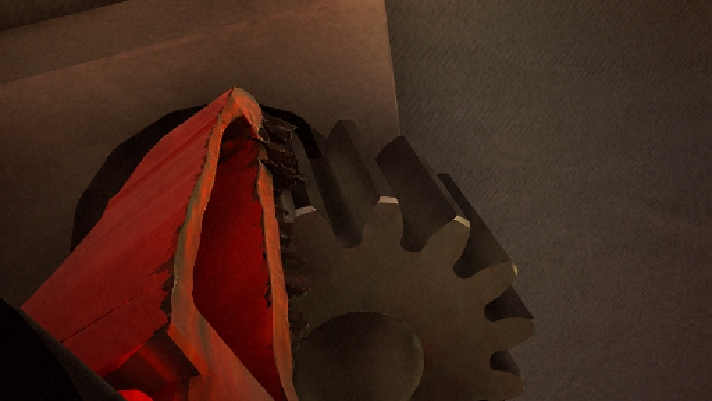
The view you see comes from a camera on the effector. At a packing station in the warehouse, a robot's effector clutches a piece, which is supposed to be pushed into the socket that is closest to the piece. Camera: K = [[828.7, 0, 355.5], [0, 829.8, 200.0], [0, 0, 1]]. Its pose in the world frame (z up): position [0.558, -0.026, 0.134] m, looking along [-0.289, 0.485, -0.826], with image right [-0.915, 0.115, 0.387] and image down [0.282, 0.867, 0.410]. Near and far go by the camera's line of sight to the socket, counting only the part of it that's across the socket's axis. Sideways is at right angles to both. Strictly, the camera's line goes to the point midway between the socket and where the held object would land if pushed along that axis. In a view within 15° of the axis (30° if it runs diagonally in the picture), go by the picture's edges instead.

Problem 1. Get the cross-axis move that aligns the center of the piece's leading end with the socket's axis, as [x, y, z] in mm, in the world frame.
[11.0, -0.2, 0.0]
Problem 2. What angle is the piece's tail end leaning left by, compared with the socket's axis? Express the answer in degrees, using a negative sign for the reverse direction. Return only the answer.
10
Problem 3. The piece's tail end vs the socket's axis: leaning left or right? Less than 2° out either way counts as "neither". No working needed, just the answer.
left
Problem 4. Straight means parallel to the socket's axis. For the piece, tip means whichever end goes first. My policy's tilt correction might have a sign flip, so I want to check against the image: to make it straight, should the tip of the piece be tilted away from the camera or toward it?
The tip should be tilted toward the camera.
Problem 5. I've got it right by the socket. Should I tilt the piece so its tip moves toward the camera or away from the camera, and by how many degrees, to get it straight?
Tip toward the camera, 7°
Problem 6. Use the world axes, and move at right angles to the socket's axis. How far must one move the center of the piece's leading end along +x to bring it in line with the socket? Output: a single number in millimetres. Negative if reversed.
11.0
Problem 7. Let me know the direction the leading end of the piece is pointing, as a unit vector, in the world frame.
[-0.21, 0.05, -0.98]
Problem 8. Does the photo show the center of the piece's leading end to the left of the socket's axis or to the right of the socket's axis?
right
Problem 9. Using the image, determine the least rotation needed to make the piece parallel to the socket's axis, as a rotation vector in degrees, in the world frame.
[-3, -12, 0]
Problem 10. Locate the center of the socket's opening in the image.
(223, 241)
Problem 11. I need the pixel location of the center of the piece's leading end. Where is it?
(323, 262)
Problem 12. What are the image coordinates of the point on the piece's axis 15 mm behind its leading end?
(341, 320)
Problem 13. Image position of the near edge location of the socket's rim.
(143, 126)
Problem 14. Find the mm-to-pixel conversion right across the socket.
6.8
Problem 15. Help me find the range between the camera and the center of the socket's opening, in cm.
12.5 cm
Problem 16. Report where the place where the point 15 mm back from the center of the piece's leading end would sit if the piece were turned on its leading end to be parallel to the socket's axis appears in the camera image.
(366, 318)
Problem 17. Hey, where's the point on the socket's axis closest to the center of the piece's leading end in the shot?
(248, 285)
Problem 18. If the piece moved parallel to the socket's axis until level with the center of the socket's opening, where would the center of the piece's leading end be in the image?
(292, 220)
